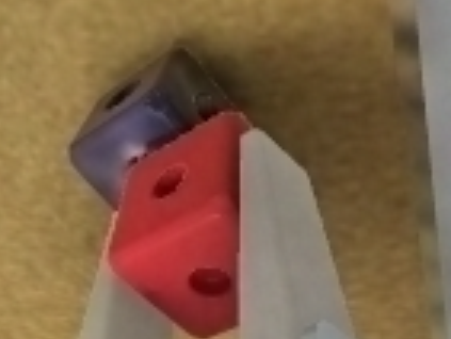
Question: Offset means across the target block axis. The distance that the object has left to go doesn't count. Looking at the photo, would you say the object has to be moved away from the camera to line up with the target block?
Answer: Yes
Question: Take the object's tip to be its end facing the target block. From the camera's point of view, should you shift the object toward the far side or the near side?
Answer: The far side
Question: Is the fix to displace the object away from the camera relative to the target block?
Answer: Yes
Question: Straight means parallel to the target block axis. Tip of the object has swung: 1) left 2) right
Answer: 1
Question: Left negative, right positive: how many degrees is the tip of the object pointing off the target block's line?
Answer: -7°
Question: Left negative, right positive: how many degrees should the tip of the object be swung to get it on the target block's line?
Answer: 7°
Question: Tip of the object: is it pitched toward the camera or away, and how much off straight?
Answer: Toward, 5°
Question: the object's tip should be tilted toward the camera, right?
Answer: no
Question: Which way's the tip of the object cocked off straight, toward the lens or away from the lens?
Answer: Toward
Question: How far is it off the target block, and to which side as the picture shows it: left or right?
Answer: 17.6 mm to the right
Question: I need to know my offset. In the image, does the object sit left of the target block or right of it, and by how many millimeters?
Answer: Right of it, 17.6 mm
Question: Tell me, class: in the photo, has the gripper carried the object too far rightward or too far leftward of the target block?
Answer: It has carried it too far rightward.
